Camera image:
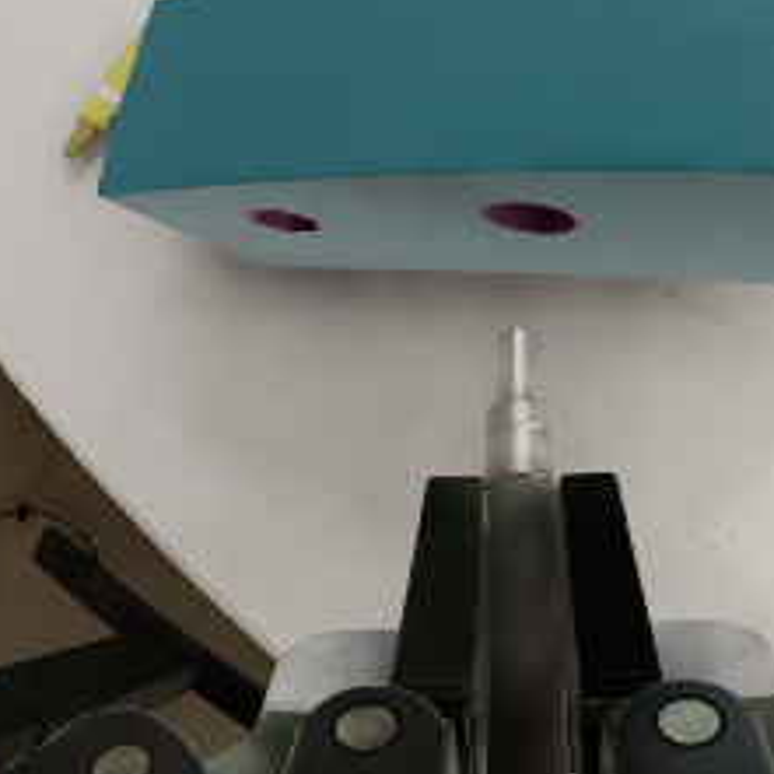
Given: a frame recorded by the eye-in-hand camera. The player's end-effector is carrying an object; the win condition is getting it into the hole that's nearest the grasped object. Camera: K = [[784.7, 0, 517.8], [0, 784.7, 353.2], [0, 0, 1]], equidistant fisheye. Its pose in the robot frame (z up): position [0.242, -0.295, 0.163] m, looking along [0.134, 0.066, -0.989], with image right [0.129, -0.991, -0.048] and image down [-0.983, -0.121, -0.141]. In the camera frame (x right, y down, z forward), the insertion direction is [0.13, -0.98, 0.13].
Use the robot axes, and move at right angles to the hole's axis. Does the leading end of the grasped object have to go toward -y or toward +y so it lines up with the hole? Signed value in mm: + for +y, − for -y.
0

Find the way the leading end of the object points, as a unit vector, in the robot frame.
[0.94, 0.17, -0.30]

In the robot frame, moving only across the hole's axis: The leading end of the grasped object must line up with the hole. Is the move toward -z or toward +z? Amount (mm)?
0 mm

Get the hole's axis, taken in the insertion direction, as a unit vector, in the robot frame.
[1.00, 0.00, 0.00]

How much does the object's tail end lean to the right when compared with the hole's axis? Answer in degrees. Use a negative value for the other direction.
8

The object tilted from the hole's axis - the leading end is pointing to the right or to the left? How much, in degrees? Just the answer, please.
8 degrees left

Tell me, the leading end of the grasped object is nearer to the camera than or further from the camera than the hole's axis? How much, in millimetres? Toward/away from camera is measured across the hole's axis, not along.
0 mm

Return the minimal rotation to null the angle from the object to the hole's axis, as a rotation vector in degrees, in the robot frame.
[0, -17, -10]

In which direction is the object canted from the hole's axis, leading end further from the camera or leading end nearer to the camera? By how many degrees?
18 degrees further

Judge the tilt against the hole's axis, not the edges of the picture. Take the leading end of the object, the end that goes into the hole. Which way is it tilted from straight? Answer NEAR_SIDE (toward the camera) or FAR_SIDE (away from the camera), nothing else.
FAR_SIDE
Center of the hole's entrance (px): [531, 219]
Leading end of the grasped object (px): [515, 337]
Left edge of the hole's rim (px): [484, 213]
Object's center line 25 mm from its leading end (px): [521, 506]
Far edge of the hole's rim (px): [529, 232]
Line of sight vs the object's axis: 63 degrees
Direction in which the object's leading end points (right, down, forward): [-0.03, -0.90, 0.43]
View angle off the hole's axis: 72 degrees

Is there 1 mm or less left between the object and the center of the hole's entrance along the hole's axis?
No
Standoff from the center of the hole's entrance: 18 mm
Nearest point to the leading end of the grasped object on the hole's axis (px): [515, 337]
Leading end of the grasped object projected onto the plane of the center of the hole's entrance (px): [531, 219]
